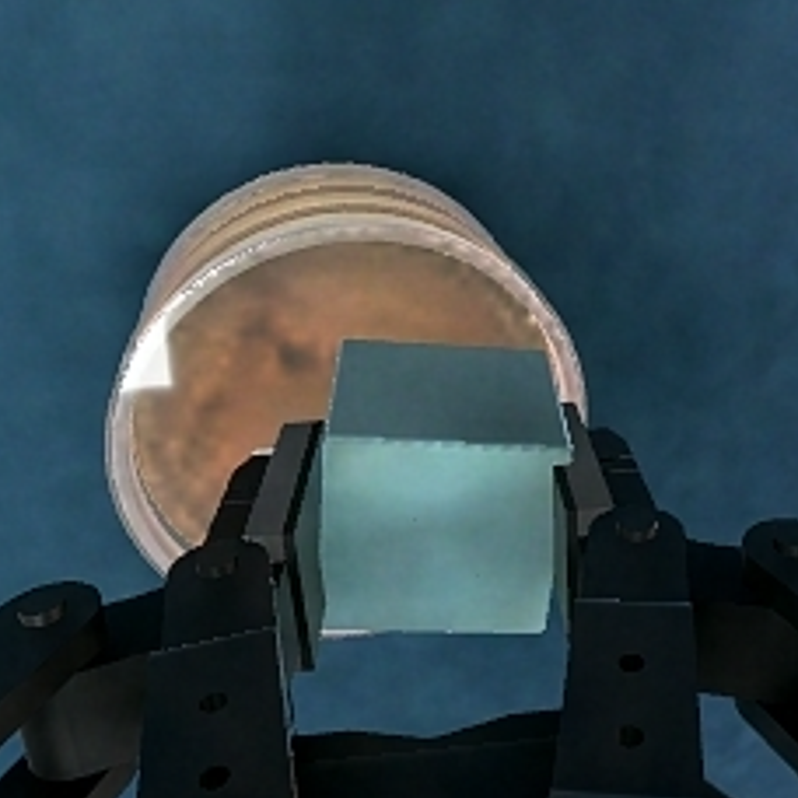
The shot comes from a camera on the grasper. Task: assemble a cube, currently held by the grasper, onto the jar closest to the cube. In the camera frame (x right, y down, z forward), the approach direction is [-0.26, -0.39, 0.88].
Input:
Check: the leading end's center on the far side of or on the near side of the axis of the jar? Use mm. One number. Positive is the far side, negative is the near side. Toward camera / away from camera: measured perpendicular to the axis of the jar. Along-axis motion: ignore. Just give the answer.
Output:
-4

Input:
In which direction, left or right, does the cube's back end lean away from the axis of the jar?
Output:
left

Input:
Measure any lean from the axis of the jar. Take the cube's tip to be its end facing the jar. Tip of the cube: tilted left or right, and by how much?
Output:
Right by 10°

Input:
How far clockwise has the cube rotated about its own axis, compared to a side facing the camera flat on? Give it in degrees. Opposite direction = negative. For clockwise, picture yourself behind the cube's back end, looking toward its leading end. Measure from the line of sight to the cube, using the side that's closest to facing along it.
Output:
+5

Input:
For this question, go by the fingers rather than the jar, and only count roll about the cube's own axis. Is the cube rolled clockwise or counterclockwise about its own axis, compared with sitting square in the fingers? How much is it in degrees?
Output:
clockwise, 8°
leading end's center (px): [437, 431]
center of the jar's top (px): [362, 451]
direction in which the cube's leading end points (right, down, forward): [-0.10, -0.45, 0.89]
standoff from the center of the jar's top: 8 mm
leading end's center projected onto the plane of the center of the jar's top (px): [430, 410]
